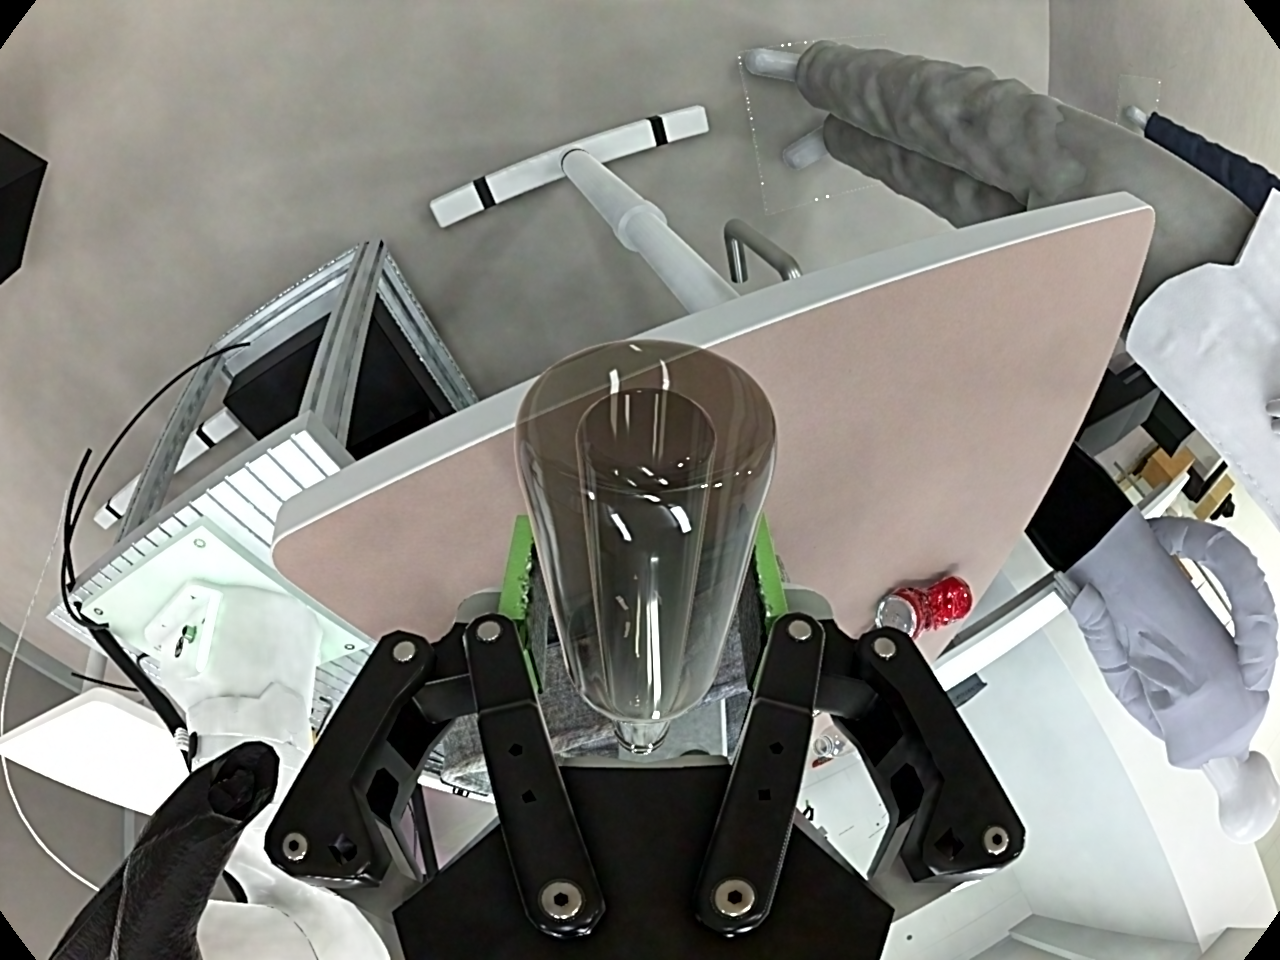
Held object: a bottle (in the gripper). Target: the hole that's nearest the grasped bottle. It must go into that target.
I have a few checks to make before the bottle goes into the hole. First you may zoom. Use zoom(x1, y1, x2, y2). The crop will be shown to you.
zoom(460, 620, 710, 870)
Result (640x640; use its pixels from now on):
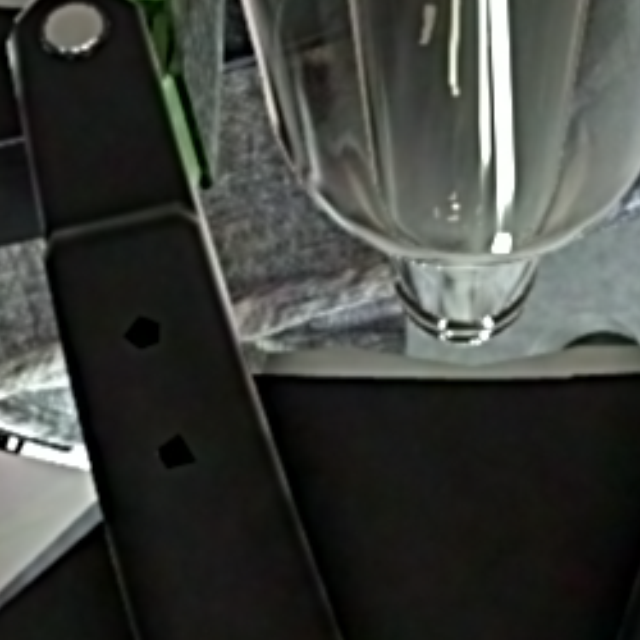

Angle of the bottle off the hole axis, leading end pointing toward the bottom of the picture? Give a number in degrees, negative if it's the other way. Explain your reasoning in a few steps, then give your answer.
Leading end at (463, 284)
50 mm back along its center line: (465, 193)
If it were straight, that would be at (391, 223)
The difference has a component of 29.0 px toward the top of the picture
At about 5.96 px/mm, that's 29.0 / 5.96 = 4.9 mm
Its tail end leans asin(4.9 / 50) = 6° that way, so its leading end points toward the bottom of the picture
So: 6

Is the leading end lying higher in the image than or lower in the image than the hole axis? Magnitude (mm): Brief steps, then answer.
Leading end at (463, 284), hole at (585, 370)
Gap along the axis ≈ 129.7 mm
Pushed straight in, it lands at (570, 371)
Its miss has a component of 0.2 px toward the bottom of the picture
Scale that way ≈ 3.43 px/mm
Offset = 0.2 / 3.43 = 0.1 mm
So: lower, 0.1 mm

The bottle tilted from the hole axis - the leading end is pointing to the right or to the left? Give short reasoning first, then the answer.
Leading end at (463, 284)
50 mm back along its center line: (465, 193)
If it were straight, that would be at (391, 223)
The difference has a component of 71.0 px to the right
At about 6.15 px/mm, that's 71.0 / 6.15 = 11.5 mm
Its tail end leans asin(11.5 / 50) = 13° that way, so its leading end points to the left
So: left
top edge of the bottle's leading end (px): (463, 223)
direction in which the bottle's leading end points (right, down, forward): [0.00, 0.70, 0.72]
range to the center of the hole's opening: 39.3 cm
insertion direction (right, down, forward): [0.23, 0.61, 0.76]
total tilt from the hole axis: 14 degrees
